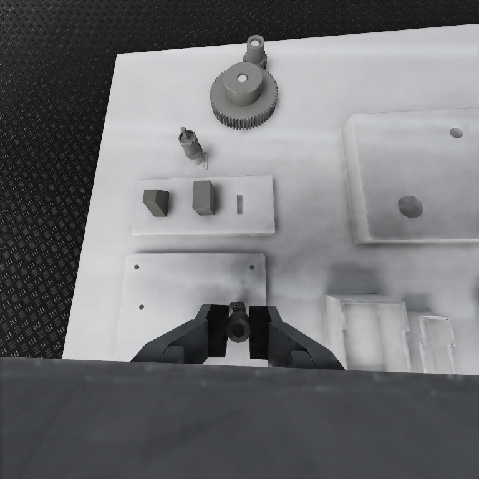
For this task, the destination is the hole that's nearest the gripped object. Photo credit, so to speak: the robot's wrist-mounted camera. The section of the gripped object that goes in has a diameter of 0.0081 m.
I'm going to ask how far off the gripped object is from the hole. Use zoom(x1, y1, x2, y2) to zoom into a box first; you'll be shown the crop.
zoom(200, 250, 300, 350)
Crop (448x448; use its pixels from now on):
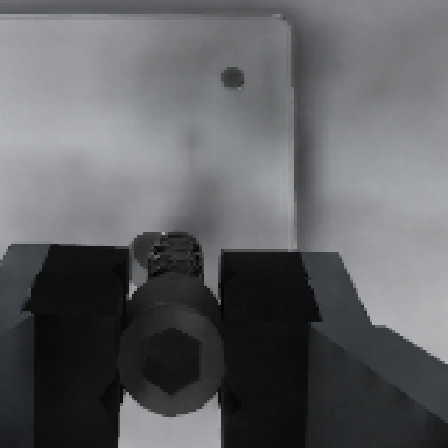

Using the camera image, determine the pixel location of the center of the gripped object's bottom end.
(176, 256)

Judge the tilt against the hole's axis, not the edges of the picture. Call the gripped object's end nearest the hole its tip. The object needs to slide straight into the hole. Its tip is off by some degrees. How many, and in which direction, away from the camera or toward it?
6.1 degrees, toward the camera.

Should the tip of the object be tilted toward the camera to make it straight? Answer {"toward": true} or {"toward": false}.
{"toward": false}

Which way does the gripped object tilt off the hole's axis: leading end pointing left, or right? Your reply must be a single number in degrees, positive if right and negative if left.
-3.8

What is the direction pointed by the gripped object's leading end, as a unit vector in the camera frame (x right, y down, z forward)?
[0.02, 0.05, 1.00]

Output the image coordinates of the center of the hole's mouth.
(153, 261)

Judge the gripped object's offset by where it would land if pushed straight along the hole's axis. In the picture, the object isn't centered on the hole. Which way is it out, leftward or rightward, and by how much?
Rightward, 3 mm

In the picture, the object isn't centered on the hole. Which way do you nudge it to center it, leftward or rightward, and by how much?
Leftward, 3 mm

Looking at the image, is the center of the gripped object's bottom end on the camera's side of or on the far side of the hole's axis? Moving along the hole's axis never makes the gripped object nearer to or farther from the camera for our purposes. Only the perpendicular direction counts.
Camera's side

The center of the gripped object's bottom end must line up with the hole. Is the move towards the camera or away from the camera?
Away

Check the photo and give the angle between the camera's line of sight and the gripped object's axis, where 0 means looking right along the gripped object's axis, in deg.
22.2 degrees

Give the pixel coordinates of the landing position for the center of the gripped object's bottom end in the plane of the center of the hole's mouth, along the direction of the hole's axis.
(177, 251)

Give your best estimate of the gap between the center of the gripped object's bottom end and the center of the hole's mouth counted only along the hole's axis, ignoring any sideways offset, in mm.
3 mm

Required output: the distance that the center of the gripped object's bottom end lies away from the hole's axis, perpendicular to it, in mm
4 mm
